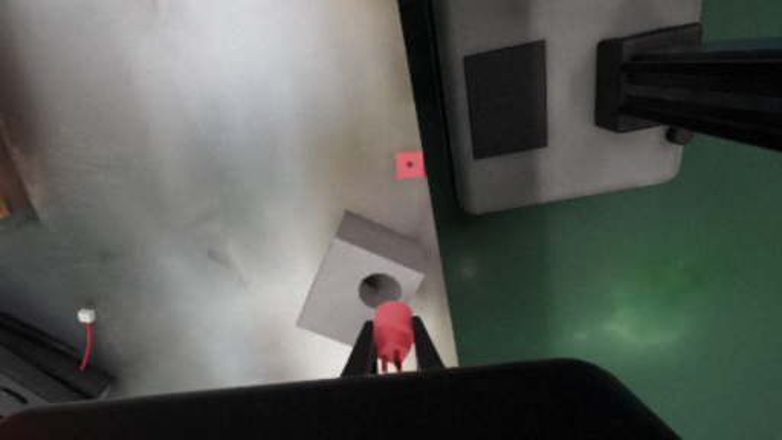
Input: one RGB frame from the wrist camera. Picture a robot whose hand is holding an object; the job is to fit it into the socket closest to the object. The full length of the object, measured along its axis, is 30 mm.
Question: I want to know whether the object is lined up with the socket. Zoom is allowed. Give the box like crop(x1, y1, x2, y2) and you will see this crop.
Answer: crop(300, 230, 480, 410)
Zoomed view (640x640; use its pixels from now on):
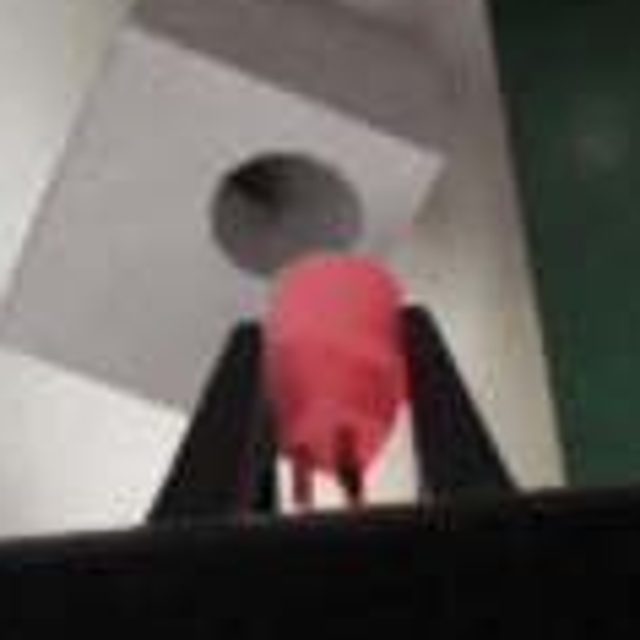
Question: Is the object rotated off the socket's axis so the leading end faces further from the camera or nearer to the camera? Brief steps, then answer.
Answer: If it were straight, the object would be seen about 38° from end-on
It's seen about 42° from end-on
Its rear end leans 42 - 38 = 4° further from the camera, so its leading end points nearer to the camera
Answer: nearer
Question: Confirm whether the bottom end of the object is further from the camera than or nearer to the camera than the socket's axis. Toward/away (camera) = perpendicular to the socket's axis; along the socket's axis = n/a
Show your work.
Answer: Leading end at (333, 302), socket at (286, 219)
Gap along the axis ≈ 22.1 mm
Pushed straight in, it lands at (336, 198)
Its miss has a component of 23.1 px nearer to the camera
Scale that way ≈ 6.06 px/mm
Offset = 23.1 / 6.06 = 3.8 mm
Answer: nearer
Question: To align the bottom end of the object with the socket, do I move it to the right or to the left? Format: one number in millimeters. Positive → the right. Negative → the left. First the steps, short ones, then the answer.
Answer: Leading end at (333, 302), socket at (286, 219)
Gap along the axis ≈ 22.1 mm
Pushed straight in, it lands at (336, 198)
Its miss has a component of 49.2 px to the right
Scale that way ≈ 7.17 px/mm
Offset = 49.2 / 7.17 = 6.9 mm
Answer: -6.9
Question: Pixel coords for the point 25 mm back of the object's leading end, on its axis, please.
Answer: (336, 469)
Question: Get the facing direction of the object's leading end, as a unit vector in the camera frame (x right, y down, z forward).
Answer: [-0.01, -0.46, 0.89]
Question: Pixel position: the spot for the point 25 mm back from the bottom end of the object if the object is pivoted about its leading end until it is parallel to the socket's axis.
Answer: (329, 457)
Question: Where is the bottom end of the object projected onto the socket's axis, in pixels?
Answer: (276, 323)
